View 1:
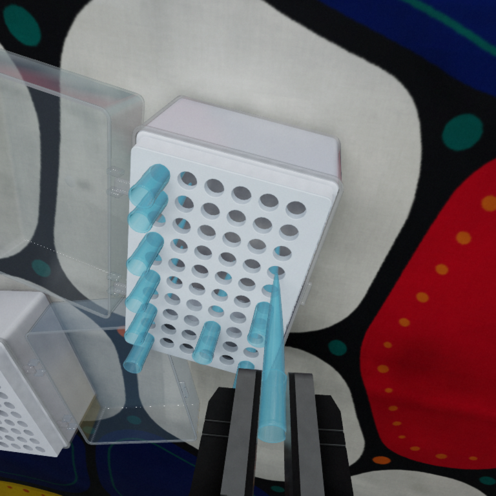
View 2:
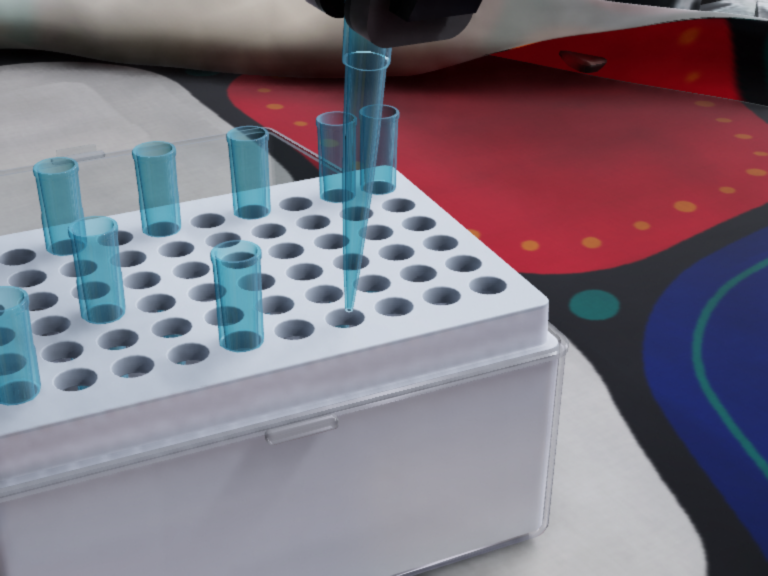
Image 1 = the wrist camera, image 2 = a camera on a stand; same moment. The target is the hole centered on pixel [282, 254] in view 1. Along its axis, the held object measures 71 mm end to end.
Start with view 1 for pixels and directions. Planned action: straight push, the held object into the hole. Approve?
Not yet. Tilt the held object's rear end 6 deg left, pivoting on its leading end. Shift the held object 10 mm towards the camera. Then guide it straight in.
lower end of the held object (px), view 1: [276, 274]
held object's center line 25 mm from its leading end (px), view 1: [275, 316]
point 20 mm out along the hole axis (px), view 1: [275, 285]
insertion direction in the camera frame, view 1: [0.18, -0.57, 0.80]
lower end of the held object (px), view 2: [349, 310]
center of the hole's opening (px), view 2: [393, 306]
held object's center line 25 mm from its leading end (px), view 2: [356, 197]
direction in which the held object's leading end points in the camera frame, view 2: [-0.07, 0.83, 0.55]
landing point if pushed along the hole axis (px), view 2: [349, 317]
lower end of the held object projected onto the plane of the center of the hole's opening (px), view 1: [276, 272]

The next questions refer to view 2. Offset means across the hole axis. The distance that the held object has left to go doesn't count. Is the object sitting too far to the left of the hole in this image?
Yes
